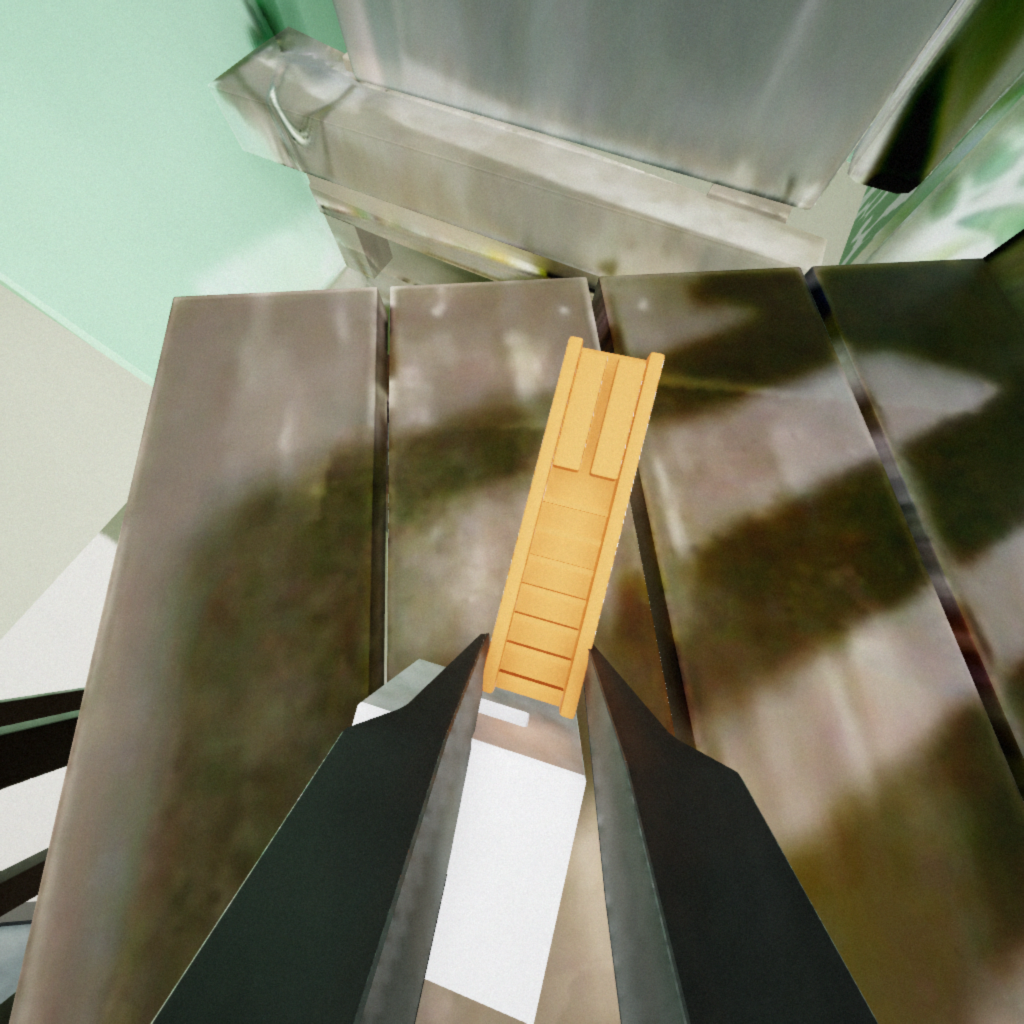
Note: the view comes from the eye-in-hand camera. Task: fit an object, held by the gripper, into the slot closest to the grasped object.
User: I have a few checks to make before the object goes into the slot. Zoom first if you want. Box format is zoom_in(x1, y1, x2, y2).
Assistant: zoom_in(250, 320, 760, 830)
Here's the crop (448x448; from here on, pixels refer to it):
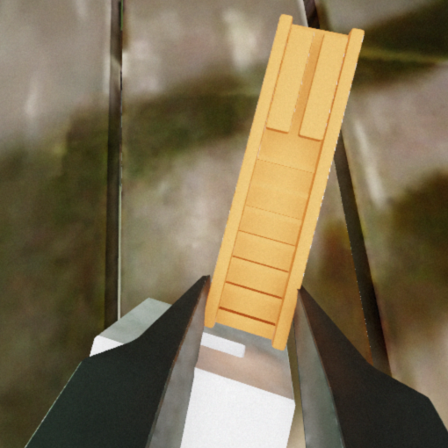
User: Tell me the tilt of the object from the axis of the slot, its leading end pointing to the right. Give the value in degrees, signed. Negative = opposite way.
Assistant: -1
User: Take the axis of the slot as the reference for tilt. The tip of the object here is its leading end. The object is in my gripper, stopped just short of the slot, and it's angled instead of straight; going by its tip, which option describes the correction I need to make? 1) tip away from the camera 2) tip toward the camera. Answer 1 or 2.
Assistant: 2
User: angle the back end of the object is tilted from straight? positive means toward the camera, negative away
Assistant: +4°
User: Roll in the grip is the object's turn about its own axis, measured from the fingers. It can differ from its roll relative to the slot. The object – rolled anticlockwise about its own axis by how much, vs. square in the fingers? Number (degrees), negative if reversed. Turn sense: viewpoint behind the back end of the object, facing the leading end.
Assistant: -2
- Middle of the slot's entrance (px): [203, 338]
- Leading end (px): [242, 332]
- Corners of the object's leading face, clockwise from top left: [204, 315], [283, 339], [284, 352], [199, 325]
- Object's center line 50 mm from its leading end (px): [297, 118]
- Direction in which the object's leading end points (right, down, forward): [-0.25, 0.97, -0.03]
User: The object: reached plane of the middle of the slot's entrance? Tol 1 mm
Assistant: No
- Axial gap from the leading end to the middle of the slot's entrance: 3.8 mm
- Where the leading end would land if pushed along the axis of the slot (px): [238, 350]
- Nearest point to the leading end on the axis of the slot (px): [207, 321]
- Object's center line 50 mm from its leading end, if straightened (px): [292, 121]
